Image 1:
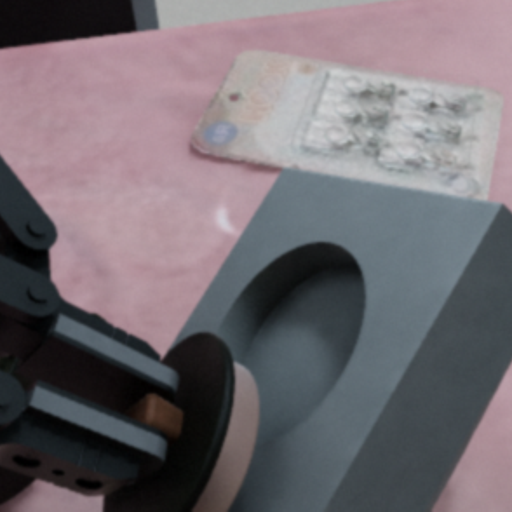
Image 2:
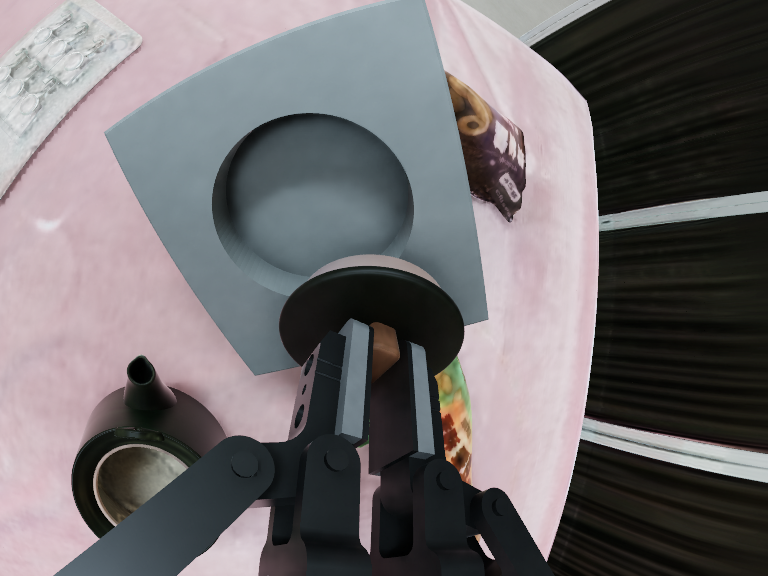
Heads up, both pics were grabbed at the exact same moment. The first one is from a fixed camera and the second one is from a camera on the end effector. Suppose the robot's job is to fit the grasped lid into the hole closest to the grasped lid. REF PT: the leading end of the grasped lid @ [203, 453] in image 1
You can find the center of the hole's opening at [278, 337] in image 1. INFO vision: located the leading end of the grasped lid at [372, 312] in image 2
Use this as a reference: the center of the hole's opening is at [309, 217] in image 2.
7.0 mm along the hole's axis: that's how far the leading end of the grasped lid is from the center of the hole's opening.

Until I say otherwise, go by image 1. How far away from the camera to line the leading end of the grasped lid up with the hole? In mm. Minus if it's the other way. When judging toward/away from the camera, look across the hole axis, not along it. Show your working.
Image 1: leading end at [203, 453], hole at [278, 337]
Image 2: leading end at [372, 312], hole at [309, 217]
Let g be the gap along the axis, d the offset away from image 1's camera, and s the offset downward in image 1
s ≈ 38.2 mm
In image 1 it looks 0.3 mm out along the axis: 0.82 g + 0.57 d - 0.06 s = 0.3
In image 2 it looks 29.2 mm across the axis (right is positive): -0.76 d + 0.65 s = 29.2
Solving: g = 7.2 mm, d = -5.7 mm
=> 5.7
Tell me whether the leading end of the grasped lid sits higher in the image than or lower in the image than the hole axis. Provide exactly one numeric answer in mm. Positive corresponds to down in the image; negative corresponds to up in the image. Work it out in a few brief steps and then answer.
Leading end at [203, 453], hole at [278, 337]
Gap along the axis ≈ 7.0 mm
Pushed straight in, it lands at [222, 462]
Its miss has a component of 136.4 px down in the image
Scale that way ≈ 3.57 px/mm
Offset = 136.4 / 3.57 = 38.2 mm
=> 38.2
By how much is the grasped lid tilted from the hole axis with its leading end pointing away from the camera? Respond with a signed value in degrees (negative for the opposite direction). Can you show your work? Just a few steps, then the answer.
If it were straight, the grasped lid would be seen about 56° from end-on
It's seen about 63° from end-on
Its back end leans 63 - 56 = 7° farther from the camera, so its leading end points closer to the camera
=> -7
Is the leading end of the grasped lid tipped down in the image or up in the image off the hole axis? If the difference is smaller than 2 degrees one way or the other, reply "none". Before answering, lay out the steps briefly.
Leading end at [203, 453]
10 mm back along its center line: [173, 440]
If it were straight, that would be at [175, 439]
The difference has a component of 2.9 px down in the image
At about 3.91 px/mm, that's 2.9 / 3.91 = 0.7 mm
Its back end leans asin(0.7 / 10) = 4° that way, so its leading end points up in the image
=> up
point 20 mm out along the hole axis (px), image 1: [228, 305]
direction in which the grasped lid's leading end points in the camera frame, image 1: [0.80, 0.46, 0.39]
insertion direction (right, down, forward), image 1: [0.71, 0.52, 0.48]
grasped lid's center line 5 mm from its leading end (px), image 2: [371, 322]
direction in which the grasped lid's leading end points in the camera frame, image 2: [0.02, -0.68, 0.74]
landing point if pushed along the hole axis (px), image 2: [371, 299]
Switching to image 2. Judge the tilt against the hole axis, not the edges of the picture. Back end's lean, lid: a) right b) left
b
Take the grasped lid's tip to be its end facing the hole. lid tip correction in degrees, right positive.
-4
